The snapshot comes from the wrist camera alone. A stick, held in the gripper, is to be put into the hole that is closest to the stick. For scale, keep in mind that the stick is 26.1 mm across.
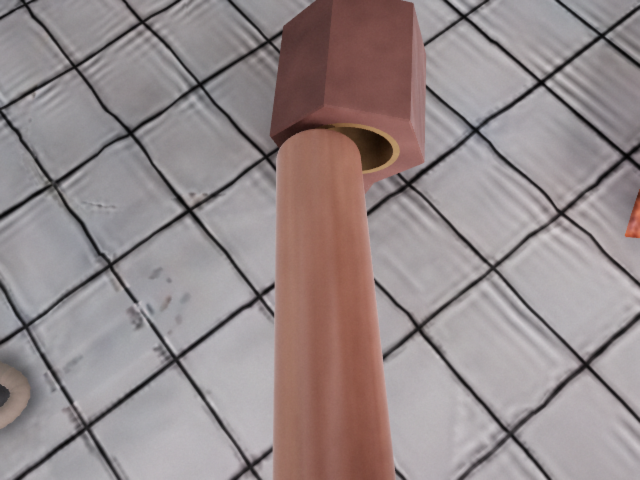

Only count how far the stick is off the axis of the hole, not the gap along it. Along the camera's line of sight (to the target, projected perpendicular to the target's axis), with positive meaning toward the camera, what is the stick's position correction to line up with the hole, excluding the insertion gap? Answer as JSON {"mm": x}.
{"mm": -5}
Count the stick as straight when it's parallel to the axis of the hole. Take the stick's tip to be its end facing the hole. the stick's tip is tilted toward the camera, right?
no
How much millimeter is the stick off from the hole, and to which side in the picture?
9 mm to the left
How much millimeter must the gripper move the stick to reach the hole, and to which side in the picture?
9 mm to the right
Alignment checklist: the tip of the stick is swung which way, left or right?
left
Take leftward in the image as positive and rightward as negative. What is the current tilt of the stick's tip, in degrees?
6.1°
